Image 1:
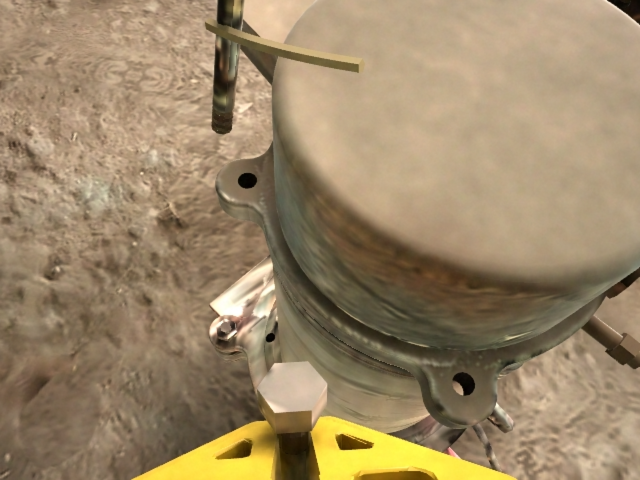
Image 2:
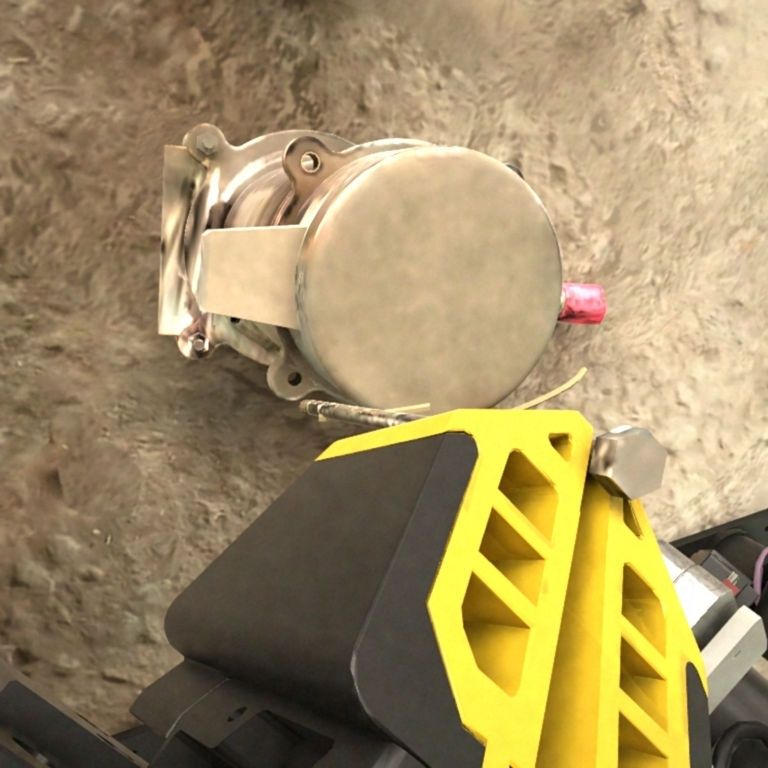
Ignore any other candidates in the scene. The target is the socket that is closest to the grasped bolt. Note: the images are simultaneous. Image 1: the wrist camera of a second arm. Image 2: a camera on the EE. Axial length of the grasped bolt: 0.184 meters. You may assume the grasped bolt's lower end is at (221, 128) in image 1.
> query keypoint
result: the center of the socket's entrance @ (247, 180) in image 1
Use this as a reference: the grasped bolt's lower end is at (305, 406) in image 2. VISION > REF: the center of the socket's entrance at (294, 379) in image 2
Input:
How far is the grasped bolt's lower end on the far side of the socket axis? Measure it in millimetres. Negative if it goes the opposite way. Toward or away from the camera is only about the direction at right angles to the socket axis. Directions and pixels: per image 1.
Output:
-1.4
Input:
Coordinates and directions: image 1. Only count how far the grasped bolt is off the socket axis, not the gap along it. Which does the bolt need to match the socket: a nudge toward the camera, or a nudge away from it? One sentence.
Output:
It needs a nudge away from the camera.
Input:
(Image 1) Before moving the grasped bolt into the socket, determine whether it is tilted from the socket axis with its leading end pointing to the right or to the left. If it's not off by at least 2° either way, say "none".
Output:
Left
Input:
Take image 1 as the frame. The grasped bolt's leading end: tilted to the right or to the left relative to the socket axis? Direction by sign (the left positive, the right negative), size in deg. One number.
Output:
+11
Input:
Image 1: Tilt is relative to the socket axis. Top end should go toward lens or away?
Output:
toward
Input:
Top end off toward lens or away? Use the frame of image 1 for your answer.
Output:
away
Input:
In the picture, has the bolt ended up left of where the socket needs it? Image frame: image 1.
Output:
Yes
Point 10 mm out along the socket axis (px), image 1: (244, 161)
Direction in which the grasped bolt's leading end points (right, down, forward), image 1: [-0.21, 0.56, 0.80]
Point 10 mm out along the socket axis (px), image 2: (299, 384)
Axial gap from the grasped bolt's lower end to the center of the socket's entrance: 27.0 mm
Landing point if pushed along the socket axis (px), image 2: (291, 389)
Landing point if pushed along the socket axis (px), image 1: (233, 186)
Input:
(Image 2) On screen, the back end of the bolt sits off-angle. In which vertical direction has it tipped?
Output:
Up
